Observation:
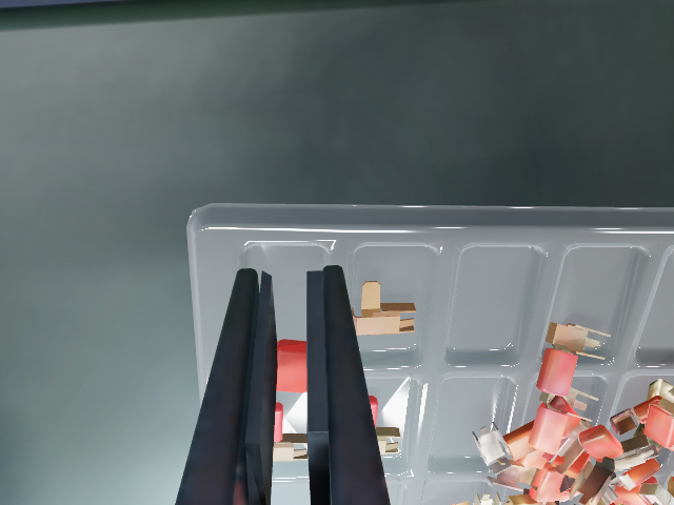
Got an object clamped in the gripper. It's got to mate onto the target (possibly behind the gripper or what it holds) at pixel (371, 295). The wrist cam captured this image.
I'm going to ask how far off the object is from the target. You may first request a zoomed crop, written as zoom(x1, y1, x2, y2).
zoom(140, 200, 420, 480)
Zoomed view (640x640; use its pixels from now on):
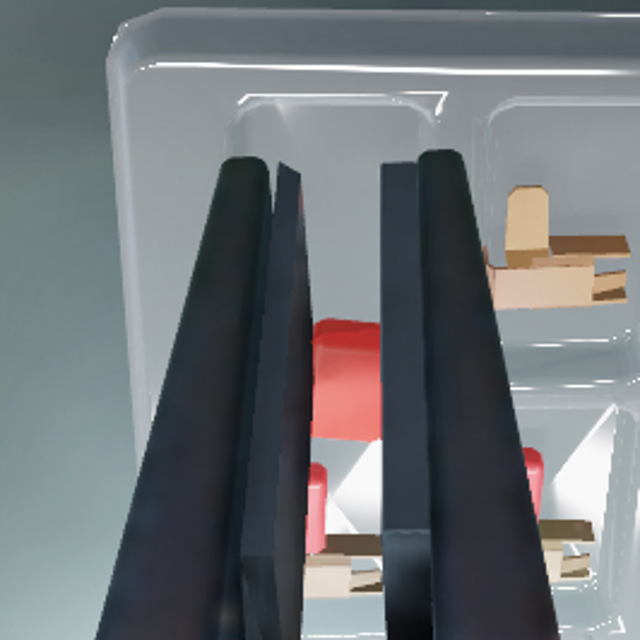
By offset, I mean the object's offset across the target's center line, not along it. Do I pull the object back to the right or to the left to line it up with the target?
right
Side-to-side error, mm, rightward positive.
-18.8 mm
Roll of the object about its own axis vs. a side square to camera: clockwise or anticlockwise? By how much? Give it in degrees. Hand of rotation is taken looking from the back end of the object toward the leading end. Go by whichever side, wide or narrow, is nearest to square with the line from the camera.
6.1° clockwise
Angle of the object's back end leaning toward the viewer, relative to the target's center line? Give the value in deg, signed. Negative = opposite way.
-0.9
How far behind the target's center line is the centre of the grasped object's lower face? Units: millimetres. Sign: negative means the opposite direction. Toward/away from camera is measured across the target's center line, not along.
-2.0
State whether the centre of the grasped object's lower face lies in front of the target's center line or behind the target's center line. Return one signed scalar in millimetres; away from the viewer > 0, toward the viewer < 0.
-2.0
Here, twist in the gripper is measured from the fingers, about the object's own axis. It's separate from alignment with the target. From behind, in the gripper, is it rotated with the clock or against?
with
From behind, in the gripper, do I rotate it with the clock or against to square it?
against
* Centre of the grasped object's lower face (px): [350, 362]
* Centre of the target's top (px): [528, 219]
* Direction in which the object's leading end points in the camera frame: [-0.04, -0.53, 0.85]
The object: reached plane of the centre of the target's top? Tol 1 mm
No
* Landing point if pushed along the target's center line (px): [347, 223]
